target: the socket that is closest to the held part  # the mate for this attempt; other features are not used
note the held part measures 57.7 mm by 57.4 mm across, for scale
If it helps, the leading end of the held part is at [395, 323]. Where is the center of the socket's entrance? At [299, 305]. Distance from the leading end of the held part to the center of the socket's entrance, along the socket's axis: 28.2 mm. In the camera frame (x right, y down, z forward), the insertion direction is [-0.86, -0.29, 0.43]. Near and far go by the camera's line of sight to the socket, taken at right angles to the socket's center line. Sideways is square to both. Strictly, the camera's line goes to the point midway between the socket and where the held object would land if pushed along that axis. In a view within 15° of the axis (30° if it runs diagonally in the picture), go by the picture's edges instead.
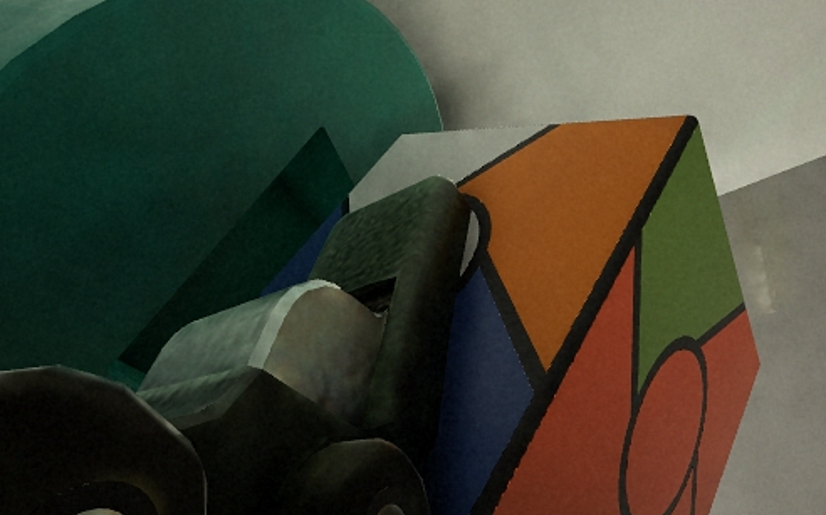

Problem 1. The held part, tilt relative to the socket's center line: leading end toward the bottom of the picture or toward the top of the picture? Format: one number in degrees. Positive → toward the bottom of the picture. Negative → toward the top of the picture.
0
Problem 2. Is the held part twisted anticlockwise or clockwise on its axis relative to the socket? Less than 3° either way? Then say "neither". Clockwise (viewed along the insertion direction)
neither
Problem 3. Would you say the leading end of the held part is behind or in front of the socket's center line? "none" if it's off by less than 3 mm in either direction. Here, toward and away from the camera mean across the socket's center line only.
In front
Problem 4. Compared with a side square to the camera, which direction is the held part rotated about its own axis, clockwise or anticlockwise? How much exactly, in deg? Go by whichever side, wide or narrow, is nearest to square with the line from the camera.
Clockwise, 18°
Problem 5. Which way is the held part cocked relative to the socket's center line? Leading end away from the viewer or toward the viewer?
Away
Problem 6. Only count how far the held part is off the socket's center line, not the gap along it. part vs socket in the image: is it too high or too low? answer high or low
high
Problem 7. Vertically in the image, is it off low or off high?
High
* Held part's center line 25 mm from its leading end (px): [480, 358]
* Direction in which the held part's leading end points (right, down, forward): [-0.67, -0.11, 0.74]
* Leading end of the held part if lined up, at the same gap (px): [392, 350]
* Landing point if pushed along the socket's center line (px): [300, 280]
